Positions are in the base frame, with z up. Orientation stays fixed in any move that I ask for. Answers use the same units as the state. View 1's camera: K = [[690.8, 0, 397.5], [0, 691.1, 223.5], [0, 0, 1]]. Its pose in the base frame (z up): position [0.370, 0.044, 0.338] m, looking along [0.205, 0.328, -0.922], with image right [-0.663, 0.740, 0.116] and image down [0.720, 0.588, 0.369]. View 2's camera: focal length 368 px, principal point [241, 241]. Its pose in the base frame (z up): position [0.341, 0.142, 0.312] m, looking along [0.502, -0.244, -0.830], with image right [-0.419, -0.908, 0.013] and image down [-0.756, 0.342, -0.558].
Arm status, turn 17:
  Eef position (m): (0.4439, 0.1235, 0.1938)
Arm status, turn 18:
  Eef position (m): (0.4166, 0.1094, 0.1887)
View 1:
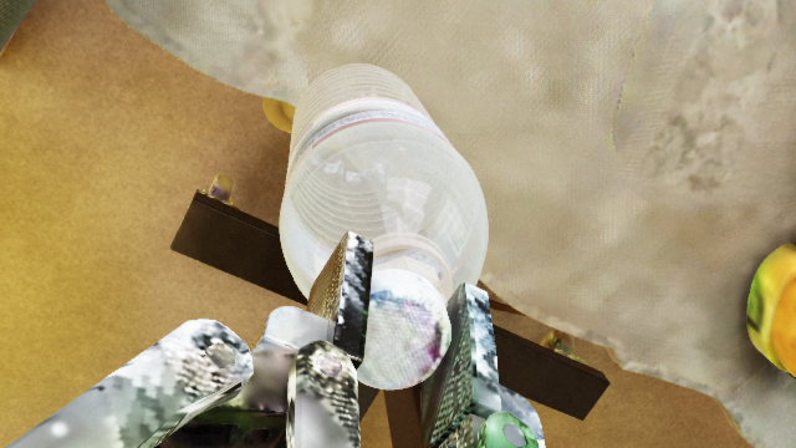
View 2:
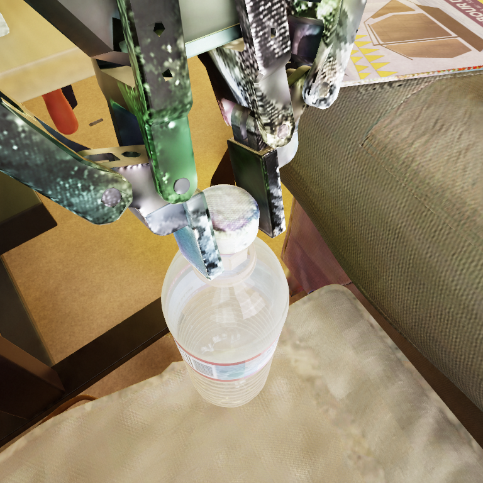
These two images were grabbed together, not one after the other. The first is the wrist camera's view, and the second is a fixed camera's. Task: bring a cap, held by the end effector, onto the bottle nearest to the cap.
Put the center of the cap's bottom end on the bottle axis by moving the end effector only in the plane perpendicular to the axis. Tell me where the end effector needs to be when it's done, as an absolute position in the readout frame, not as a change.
(0.4130, 0.1118, 0.1887)
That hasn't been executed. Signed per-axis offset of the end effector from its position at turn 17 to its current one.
(-0.0273, -0.0141, -0.0051)
